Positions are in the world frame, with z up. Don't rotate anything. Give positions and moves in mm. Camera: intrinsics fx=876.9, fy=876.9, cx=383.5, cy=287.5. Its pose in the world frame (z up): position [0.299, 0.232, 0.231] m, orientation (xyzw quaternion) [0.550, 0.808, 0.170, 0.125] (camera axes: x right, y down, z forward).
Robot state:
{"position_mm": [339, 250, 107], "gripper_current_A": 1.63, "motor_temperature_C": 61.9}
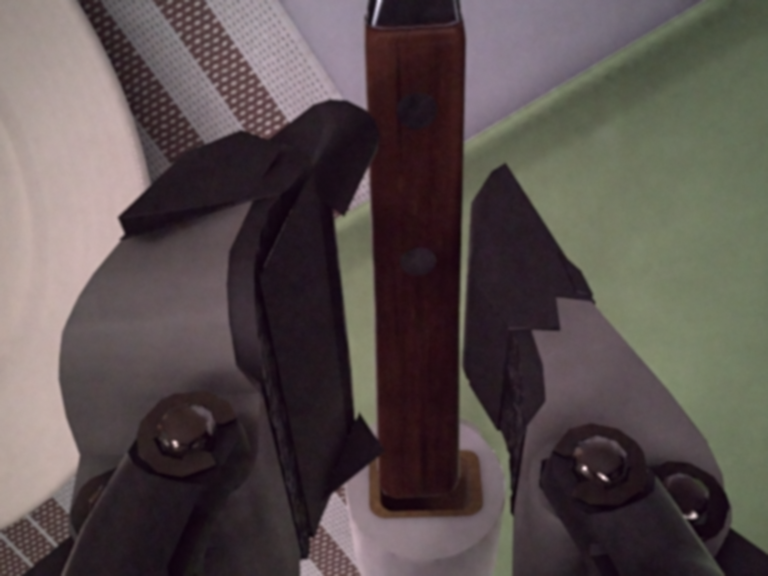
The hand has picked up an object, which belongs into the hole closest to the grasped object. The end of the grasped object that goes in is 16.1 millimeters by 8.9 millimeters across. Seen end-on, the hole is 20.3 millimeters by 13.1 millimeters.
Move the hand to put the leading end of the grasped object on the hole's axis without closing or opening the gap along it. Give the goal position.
[335, 250, 100]
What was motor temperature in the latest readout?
61.9 C
